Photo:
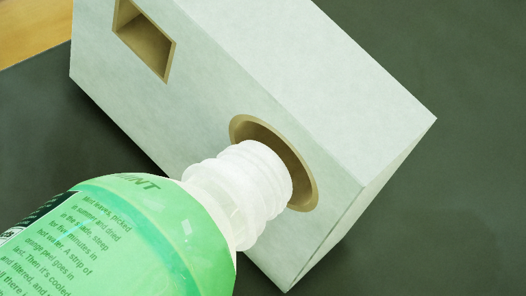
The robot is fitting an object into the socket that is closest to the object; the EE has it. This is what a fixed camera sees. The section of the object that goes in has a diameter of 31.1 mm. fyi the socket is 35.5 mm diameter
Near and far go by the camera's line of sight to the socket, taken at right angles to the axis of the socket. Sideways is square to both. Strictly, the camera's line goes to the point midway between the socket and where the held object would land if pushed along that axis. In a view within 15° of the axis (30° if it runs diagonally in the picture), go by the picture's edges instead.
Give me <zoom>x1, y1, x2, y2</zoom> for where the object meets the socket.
<zoom>40, 6, 330, 296</zoom>
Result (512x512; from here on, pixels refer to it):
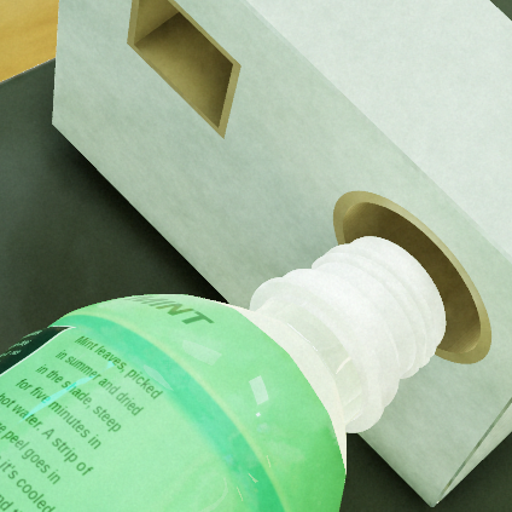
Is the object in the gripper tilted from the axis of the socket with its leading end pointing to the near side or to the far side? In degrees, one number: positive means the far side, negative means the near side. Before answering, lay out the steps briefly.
If it were straight, the object would be seen about 65° from end-on
It's seen about 55° from end-on
Its back end leans 65 - 55 = 10° to the near side, so its leading end points to the far side
Answer: 10
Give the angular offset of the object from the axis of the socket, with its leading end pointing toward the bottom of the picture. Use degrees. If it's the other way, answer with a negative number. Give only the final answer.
3
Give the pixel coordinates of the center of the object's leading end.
(395, 293)
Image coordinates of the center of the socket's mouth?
(410, 278)
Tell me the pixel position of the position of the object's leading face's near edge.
(425, 267)
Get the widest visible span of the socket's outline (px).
187 px
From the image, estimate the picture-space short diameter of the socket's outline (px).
80 px
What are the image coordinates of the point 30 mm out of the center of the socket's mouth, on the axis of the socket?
(298, 377)
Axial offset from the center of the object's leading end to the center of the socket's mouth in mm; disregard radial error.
4.3 mm
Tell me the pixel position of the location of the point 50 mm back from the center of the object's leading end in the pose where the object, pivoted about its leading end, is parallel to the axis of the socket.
(202, 464)
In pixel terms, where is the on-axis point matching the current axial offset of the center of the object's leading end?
(394, 292)
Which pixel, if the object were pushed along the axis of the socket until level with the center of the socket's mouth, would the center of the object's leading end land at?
(410, 279)
